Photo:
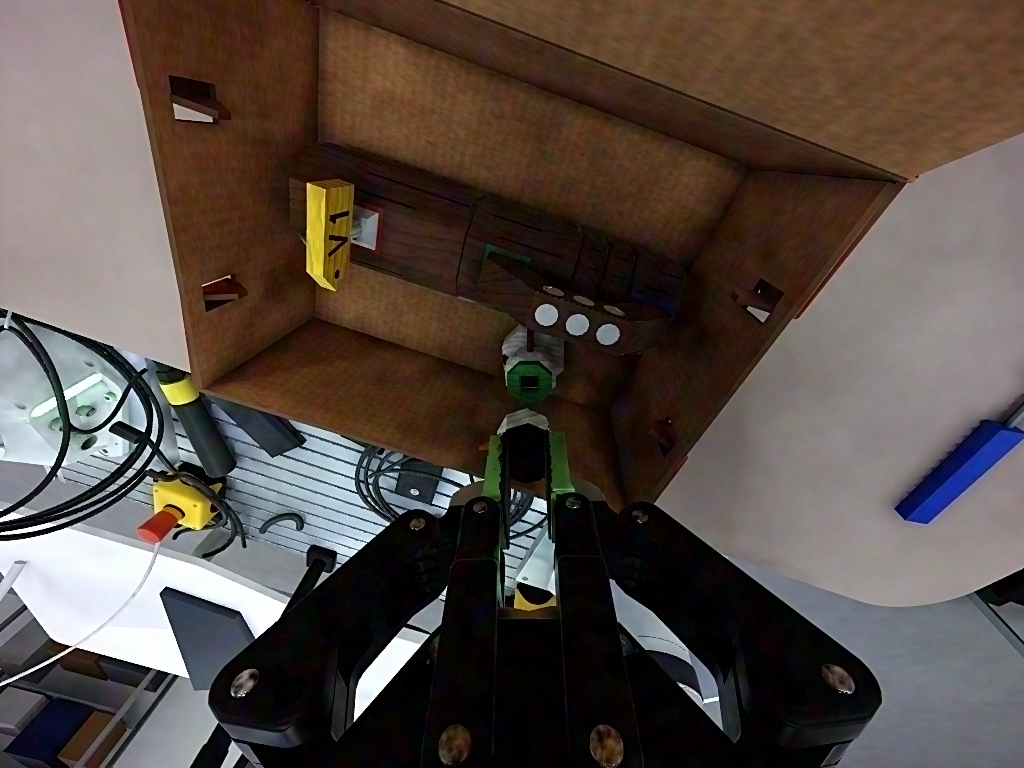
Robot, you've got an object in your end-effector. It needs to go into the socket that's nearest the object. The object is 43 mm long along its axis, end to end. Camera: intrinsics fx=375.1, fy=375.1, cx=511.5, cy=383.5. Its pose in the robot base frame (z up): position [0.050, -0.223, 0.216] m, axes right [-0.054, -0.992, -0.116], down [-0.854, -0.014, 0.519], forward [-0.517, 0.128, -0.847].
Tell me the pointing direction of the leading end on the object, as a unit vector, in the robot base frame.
[-0.08, 0.13, -0.99]
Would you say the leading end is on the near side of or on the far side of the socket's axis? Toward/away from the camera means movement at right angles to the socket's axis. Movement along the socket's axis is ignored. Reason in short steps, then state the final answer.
Leading end at [523, 413], socket at [529, 384]
Gap along the axis ≈ 20.9 mm
Pushed straight in, it lands at [526, 392]
Its miss has a component of 8.4 px to the far side
Scale that way ≈ 1.51 px/mm
Offset = 8.4 / 1.51 = 5.6 mm
Final answer: Far side
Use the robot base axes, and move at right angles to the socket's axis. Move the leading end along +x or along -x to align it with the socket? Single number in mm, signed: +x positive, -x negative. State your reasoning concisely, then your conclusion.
Move right ≈ 0.7 mm, along [-0.16, -0.99, 0.00]
Move to the far side ≈ -5.5 mm, along [-0.99, 0.16, 0.00]
x: 0.7 × -0.16 + -5.5 × -0.99 = 5.3 mm
Final answer: 5.3
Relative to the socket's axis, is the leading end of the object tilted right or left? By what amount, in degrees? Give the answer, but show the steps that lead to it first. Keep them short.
Leading end at [523, 413]
30 mm back along its center line: [525, 448]
If it were straight, that would be at [517, 453]
The difference has a component of 7.6 px right
At about 2.24 px/mm, that's 7.6 / 2.24 = 3.4 mm
Its tail end leans asin(3.4 / 30) = 7° that way, so its leading end points left
Final answer: 7 degrees left
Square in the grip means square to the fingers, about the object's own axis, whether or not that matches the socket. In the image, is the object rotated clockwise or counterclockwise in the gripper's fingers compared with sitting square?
counterclockwise
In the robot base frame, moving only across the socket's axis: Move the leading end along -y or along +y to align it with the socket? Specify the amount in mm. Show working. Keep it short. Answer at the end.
Move right ≈ 0.7 mm, along [-0.16, -0.99, 0.00]
Move to the far side ≈ -5.5 mm, along [-0.99, 0.16, 0.00]
y: 0.7 × -0.99 + -5.5 × 0.16 = -1.6 mm
Final answer: 1.6 mm -y
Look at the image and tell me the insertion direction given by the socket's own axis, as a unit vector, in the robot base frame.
[0.00, 0.00, -1.00]
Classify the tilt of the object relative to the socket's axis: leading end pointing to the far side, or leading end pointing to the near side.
Far side
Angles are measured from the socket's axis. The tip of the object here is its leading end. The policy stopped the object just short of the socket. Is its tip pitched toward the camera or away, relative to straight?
Its tip is pitched away from the camera.
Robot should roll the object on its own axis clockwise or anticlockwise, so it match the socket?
clockwise
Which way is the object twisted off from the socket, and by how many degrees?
Counterclockwise, 16°
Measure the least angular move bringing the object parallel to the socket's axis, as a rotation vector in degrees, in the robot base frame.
[-7, -5, 0]
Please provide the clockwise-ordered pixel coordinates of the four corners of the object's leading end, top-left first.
[515, 410], [527, 406], [531, 417], [519, 420]
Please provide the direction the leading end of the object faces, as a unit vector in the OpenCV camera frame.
[-0.01, -0.44, 0.90]
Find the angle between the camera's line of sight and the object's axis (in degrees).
31
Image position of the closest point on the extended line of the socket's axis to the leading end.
[526, 405]
